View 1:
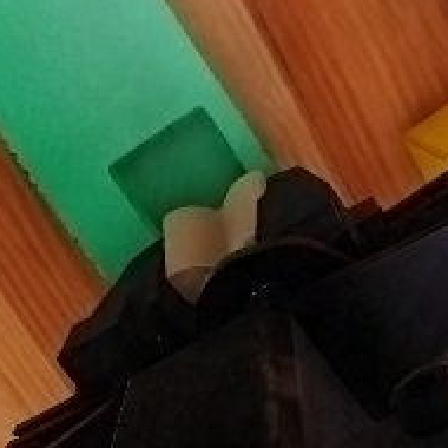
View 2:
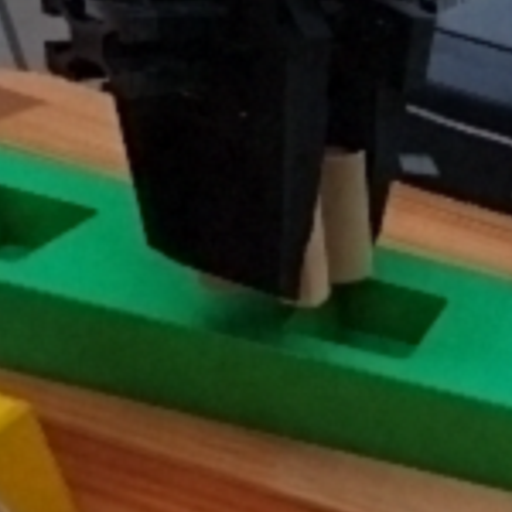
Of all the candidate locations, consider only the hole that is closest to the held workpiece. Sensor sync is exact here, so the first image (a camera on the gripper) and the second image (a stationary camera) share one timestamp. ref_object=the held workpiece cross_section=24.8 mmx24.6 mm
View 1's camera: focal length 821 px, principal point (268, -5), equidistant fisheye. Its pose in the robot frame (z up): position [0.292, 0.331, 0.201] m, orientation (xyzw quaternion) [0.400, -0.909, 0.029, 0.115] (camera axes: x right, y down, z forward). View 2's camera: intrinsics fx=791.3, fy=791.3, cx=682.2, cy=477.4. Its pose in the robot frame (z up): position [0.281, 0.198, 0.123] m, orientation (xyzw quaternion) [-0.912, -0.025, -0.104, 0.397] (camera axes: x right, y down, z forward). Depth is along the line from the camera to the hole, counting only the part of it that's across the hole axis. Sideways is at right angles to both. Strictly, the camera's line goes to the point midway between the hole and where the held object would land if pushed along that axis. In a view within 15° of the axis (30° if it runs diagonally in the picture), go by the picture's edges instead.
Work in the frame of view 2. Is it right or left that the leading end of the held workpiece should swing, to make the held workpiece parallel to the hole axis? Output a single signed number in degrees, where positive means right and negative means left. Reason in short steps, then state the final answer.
Leading end at (289, 280)
10 mm back along its center line: (283, 231)
If it were straight, that would be at (283, 235)
The difference has a component of 0.4 px left
At about 5.64 px/mm, that's 0.4 / 5.64 = 0.1 mm
Its back end leans asin(0.1 / 10) = 1° that way, so its leading end points right
Final answer: -1
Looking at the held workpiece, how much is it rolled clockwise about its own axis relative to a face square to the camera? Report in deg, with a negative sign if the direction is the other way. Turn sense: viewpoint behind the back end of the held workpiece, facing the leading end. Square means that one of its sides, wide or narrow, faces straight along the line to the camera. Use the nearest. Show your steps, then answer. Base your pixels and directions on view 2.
Across its leading end, its midline runs from (233, 269) to (347, 290)
Square to the camera, that would run from (220, 281) to (354, 279)
So it's rolled about 34° clockwise
Final answer: 34
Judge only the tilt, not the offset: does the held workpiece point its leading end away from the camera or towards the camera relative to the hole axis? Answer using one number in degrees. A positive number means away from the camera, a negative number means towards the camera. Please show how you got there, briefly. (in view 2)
If it were straight, the held workpiece would be seen about 59° from end-on
It's seen about 71° from end-on
Its back end leans 71 - 59 = 12° away from the camera, so its leading end points towards the camera
Final answer: -12
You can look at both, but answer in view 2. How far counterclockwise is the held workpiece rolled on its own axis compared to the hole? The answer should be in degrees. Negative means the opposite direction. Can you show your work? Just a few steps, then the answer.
Across its leading end, its midline runs from (233, 269) to (347, 290)
Matched to the hole, that would run from (230, 270) to (349, 289)
So it's rolled about 4° clockwise
Final answer: -4
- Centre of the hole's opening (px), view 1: (185, 182)
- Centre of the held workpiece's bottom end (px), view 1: (235, 234)
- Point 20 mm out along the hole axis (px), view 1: (199, 208)
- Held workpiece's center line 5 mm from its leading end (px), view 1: (237, 245)
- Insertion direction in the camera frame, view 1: [-0.23, -0.04, 0.97]
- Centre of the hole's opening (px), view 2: (369, 312)
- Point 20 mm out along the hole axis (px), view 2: (364, 225)
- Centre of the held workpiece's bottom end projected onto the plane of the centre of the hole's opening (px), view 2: (292, 300)
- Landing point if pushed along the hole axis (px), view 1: (231, 227)
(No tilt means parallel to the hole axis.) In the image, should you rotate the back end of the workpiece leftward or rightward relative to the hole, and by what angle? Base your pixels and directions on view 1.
Rightward, 10°
